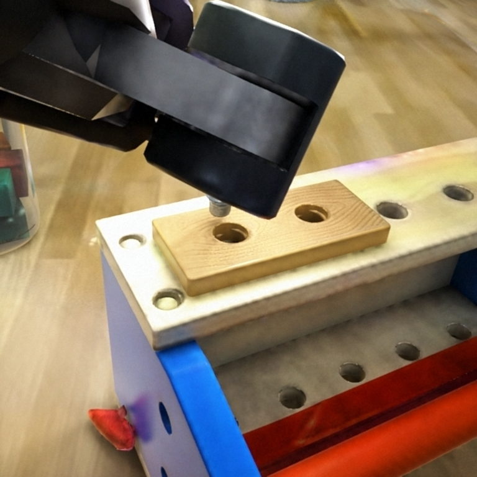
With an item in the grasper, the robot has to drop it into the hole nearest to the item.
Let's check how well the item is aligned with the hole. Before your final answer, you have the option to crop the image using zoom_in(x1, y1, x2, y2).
zoom_in(160, 170, 270, 280)
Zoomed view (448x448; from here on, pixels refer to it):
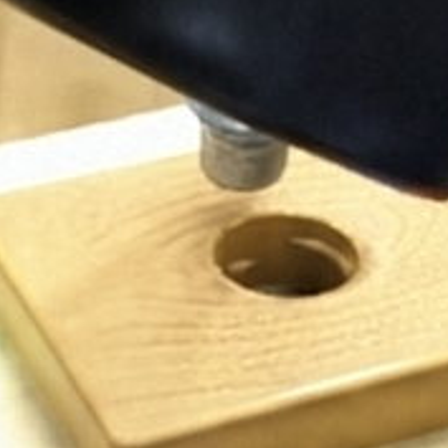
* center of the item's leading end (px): (243, 167)
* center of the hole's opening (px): (287, 253)
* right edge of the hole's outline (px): (359, 257)
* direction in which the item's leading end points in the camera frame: [-0.06, 0.74, 0.67]
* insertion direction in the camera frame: [-0.06, 0.81, 0.59]
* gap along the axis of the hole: 5 mm
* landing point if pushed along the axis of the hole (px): (241, 208)

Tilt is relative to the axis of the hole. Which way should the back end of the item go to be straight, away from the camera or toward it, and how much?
Away from the camera, 5.8 degrees.

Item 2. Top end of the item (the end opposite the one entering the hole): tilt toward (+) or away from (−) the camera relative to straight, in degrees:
5.8°

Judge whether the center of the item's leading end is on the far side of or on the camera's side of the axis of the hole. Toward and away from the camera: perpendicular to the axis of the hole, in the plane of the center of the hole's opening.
far side

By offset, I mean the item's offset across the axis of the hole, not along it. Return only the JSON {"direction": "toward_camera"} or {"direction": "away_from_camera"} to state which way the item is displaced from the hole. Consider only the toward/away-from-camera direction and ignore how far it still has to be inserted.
{"direction": "away_from_camera"}

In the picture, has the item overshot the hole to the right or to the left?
It has overshot to the left.
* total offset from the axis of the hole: 8 mm
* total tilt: 5.8 deg
